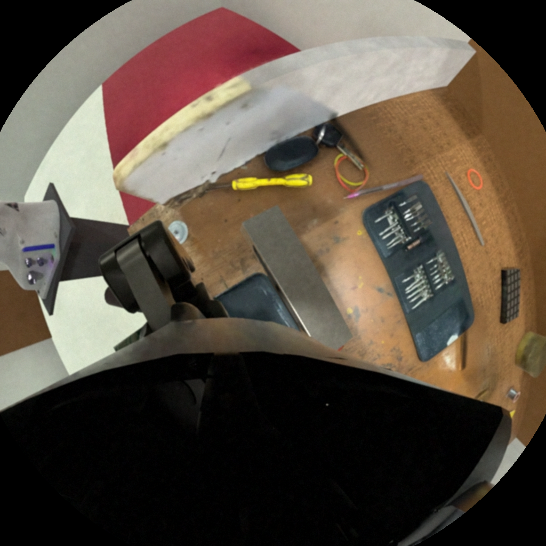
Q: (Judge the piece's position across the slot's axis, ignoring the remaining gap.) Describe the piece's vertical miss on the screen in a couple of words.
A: Too far down

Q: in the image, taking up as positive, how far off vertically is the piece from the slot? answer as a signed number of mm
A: -17 mm
